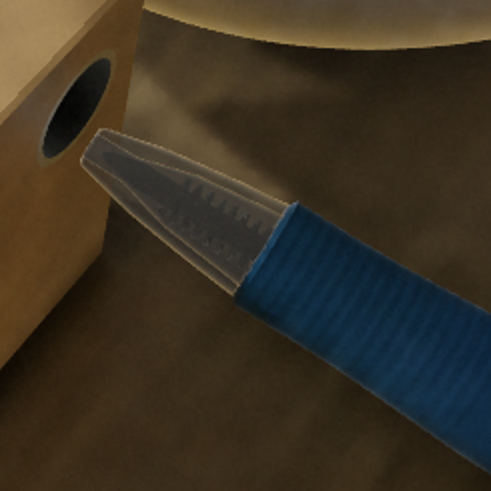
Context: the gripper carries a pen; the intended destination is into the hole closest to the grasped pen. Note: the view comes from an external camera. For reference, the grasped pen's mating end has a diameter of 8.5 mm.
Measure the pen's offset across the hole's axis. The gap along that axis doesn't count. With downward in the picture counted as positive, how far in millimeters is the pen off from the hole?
+2.1 mm
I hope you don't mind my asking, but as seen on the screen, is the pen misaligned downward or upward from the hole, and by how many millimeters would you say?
Downward, 2.1 mm
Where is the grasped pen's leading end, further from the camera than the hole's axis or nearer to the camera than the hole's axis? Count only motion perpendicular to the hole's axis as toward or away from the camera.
Further
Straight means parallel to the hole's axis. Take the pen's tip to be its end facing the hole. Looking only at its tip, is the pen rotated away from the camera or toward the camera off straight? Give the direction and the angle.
Toward the camera, 11.6°
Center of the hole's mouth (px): (77, 108)
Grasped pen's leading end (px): (89, 144)
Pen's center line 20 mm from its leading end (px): (292, 271)
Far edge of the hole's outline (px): (90, 117)
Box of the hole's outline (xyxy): [42, 58, 110, 157]
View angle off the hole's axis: 73.3°
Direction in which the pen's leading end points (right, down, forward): [-0.83, -0.53, 0.17]
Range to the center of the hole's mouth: 16.3 cm
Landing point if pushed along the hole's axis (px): (74, 134)
